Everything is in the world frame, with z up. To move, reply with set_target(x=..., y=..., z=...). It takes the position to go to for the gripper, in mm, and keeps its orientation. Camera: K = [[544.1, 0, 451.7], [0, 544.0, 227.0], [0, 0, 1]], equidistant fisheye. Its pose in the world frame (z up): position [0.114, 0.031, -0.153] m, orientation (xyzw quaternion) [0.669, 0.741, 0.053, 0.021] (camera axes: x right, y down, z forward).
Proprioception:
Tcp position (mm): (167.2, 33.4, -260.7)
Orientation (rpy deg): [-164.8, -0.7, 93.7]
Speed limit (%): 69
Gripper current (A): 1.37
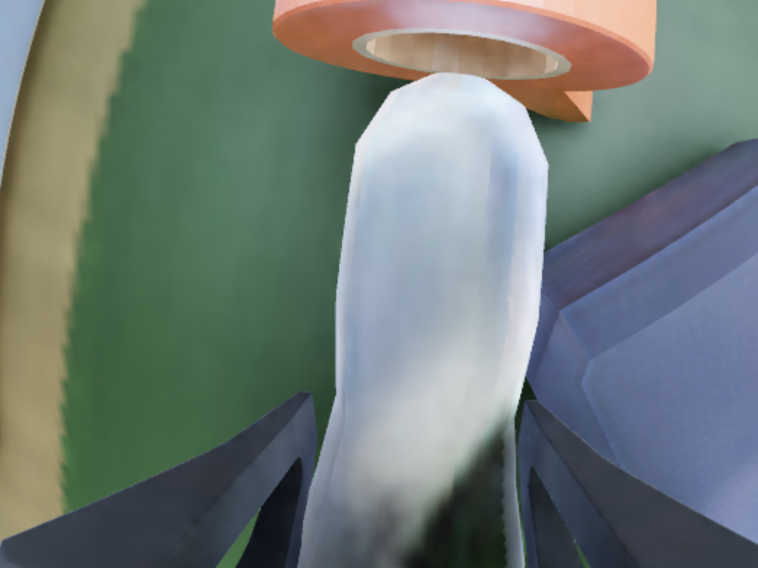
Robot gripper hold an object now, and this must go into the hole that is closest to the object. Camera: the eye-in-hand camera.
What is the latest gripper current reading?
1.37 A
